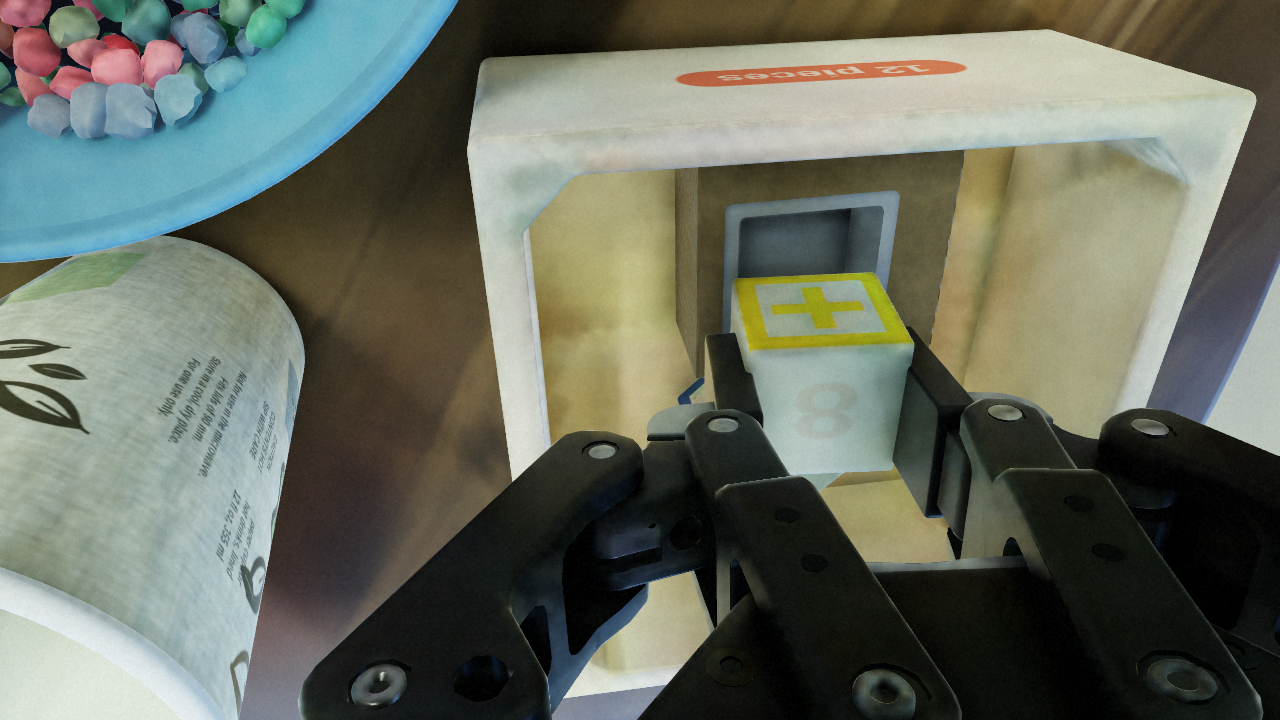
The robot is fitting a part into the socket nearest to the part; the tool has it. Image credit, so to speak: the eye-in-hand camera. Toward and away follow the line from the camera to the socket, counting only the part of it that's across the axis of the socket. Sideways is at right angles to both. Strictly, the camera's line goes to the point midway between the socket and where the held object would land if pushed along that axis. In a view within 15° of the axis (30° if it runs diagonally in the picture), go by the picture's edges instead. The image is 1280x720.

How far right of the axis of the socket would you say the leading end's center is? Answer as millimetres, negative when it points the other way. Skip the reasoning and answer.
-8

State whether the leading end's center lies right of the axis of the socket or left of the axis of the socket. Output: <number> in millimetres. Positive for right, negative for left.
-8

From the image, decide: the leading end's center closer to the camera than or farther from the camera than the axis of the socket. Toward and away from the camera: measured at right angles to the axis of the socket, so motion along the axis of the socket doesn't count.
farther

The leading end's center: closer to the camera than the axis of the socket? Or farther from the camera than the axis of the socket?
farther

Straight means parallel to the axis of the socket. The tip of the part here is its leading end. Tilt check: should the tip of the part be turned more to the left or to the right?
left

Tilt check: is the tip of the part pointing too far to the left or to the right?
right

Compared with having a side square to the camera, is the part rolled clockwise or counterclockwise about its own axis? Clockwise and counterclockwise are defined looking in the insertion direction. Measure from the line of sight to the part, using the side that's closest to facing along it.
clockwise

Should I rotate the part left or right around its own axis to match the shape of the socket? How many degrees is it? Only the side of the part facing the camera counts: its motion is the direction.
0.4° right

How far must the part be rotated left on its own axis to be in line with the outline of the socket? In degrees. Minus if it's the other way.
-0.4

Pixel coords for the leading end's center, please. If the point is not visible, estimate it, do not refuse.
(798, 335)

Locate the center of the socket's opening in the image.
(807, 279)

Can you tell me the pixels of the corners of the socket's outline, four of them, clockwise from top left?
(739, 216), (885, 205), (867, 335), (734, 347)

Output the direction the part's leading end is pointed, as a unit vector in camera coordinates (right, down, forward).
[-0.01, -0.54, 0.84]

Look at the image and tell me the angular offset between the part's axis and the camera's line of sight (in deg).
33.0

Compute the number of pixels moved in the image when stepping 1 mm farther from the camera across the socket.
4.0

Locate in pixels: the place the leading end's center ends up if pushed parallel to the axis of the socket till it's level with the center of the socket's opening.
(791, 323)

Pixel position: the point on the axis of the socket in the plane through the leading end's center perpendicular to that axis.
(814, 290)

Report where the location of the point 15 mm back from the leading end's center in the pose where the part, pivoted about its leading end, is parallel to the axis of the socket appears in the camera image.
(821, 372)

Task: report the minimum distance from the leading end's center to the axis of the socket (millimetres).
11
